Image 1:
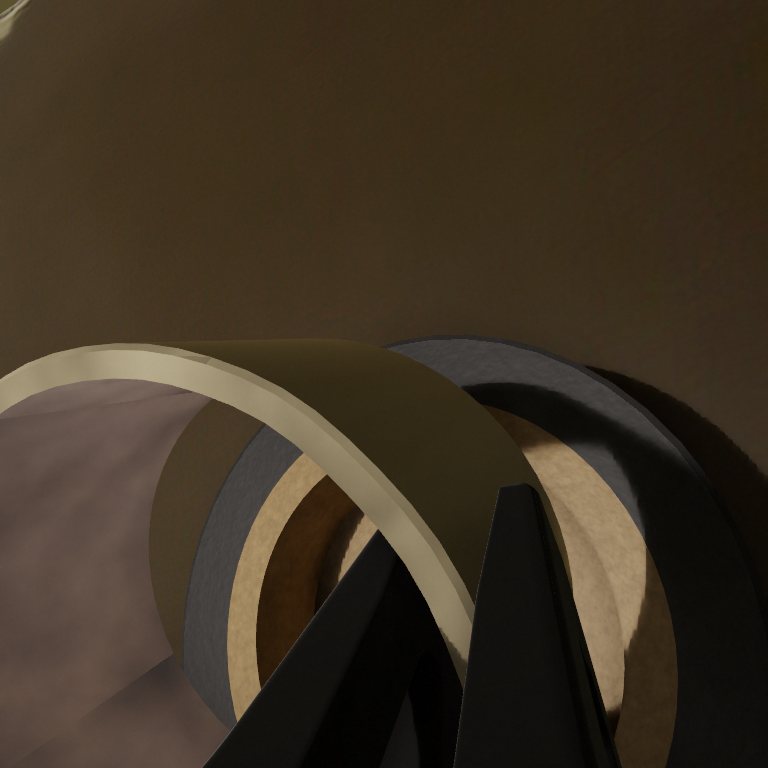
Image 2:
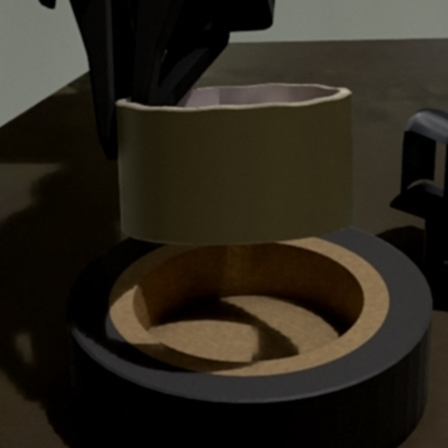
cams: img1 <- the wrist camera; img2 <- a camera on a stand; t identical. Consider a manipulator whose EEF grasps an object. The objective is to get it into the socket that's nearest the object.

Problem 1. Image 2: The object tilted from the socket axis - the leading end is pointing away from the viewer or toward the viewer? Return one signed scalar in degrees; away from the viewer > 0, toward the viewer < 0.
-20
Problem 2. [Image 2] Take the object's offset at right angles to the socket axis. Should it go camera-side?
No.
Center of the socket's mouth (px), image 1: (414, 633)
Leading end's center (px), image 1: (325, 579)
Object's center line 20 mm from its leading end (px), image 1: (265, 626)
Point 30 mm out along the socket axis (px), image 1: (343, 646)
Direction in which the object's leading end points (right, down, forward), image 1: [0.36, -0.08, 0.93]
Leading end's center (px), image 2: (236, 225)
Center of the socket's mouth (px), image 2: (247, 298)
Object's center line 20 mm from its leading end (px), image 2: (235, 170)
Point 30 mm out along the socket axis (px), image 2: (247, 229)
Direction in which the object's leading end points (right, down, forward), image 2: [0.05, 0.97, 0.25]
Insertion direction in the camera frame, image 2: [0.06, 0.82, 0.57]
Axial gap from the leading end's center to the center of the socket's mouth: 38.1 mm
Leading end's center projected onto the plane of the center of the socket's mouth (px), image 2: (238, 314)
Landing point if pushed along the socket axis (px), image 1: (418, 577)
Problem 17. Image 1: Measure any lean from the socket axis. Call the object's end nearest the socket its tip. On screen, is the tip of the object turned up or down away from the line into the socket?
up
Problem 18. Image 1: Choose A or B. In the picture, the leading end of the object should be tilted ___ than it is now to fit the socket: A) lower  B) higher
A
